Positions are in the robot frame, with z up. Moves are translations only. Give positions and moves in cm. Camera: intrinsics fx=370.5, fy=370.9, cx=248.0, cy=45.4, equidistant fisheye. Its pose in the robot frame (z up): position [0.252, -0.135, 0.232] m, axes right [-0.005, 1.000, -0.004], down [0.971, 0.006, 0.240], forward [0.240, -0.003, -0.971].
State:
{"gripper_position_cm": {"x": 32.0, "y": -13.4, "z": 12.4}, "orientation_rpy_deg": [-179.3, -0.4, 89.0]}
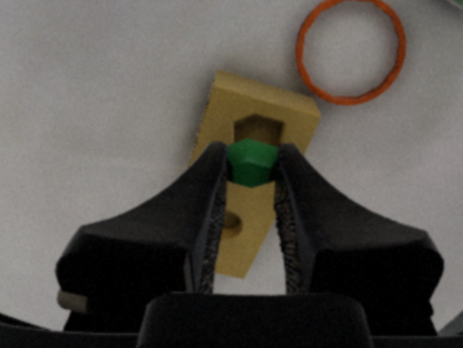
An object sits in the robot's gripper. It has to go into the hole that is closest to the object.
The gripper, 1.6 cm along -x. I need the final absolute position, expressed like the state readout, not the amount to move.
{"x": 30.4, "y": -13.4, "z": 12.4}
